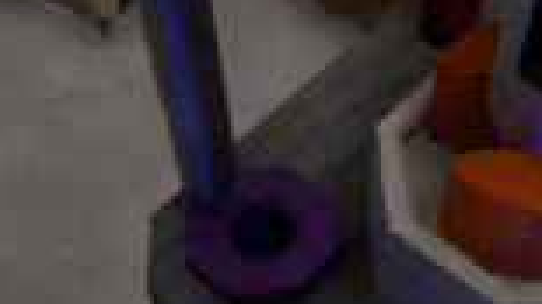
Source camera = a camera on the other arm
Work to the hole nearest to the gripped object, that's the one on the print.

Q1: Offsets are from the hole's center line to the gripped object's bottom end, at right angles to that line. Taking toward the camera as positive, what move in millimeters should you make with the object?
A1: 5 mm
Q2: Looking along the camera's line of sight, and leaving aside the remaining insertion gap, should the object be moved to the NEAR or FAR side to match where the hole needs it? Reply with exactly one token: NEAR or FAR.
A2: NEAR
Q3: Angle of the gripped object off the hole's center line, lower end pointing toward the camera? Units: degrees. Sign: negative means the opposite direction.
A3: 1
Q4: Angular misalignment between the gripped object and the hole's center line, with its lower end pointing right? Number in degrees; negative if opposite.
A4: 1
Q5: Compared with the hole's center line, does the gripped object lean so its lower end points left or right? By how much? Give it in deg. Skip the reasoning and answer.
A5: 1 degree right
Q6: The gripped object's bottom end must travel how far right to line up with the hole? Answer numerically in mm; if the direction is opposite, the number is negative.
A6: 5
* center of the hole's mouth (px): [261, 226]
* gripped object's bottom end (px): [212, 192]
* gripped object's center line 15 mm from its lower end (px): [194, 105]
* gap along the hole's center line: 1 mm
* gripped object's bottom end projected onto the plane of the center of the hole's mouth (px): [213, 198]
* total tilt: 1 degree
